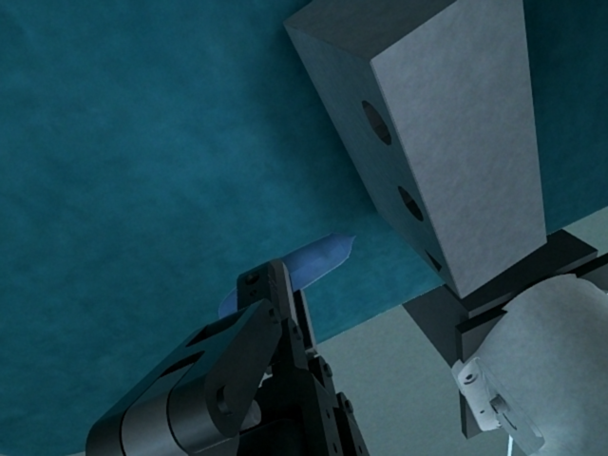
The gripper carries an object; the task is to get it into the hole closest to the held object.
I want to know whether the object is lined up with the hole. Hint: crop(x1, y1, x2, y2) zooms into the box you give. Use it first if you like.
crop(260, 120, 460, 320)
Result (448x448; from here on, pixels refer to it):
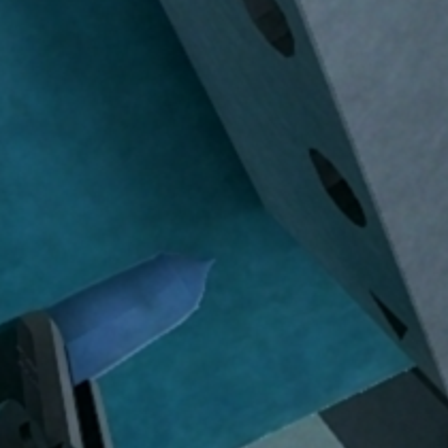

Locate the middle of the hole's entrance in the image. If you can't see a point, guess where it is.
[336, 188]

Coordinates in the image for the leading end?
[216, 258]

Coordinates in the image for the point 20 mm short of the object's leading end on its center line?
[129, 308]

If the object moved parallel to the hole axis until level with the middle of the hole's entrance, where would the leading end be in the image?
[327, 183]

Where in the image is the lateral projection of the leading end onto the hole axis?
[223, 264]

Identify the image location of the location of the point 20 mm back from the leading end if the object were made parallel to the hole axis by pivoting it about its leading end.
[133, 314]

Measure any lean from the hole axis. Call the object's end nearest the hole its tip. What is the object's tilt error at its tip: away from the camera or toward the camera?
The tip is off by 3.3° away from the camera.

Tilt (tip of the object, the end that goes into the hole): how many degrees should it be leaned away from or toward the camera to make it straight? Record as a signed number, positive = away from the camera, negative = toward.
-3.3°

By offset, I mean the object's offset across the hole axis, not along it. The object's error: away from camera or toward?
Away from the camera.

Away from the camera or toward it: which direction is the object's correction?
Toward the camera.

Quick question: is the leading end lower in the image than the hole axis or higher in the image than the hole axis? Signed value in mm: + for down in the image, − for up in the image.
-1.8

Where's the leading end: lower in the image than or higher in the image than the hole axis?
Higher
